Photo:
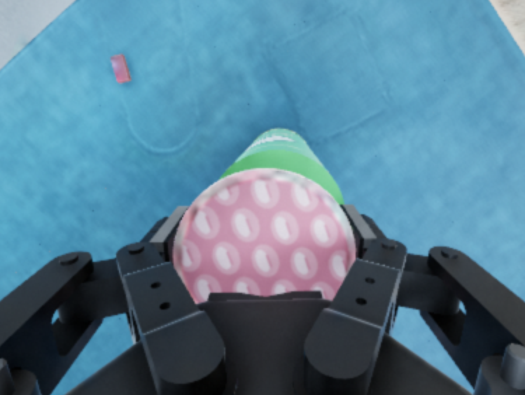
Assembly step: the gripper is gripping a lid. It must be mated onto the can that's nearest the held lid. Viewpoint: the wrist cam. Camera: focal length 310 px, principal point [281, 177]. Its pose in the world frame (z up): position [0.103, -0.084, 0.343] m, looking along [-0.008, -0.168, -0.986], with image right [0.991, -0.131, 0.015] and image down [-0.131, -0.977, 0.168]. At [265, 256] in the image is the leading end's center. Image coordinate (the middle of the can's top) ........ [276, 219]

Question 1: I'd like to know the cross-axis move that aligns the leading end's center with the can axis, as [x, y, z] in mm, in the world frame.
[4.9, 4.5, 0.0]
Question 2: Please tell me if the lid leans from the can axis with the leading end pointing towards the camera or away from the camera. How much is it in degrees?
0°
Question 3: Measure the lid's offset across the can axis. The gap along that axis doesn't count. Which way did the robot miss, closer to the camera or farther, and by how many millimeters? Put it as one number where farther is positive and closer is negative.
+5 mm
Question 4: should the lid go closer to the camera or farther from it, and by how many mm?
closer to the camera, 5 mm
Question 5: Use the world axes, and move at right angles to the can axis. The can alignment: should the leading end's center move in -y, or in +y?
+y
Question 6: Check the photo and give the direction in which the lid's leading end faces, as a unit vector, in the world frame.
[-0.03, 0.00, -1.00]
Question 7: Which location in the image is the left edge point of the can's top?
[206, 216]
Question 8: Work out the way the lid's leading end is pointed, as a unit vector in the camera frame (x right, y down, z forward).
[-0.04, -0.16, 0.99]
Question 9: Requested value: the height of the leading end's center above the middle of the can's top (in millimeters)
32 mm
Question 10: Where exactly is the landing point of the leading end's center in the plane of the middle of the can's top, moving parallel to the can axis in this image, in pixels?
[268, 229]
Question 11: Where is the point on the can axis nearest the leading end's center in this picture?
[276, 243]
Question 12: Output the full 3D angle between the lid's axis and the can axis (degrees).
2°
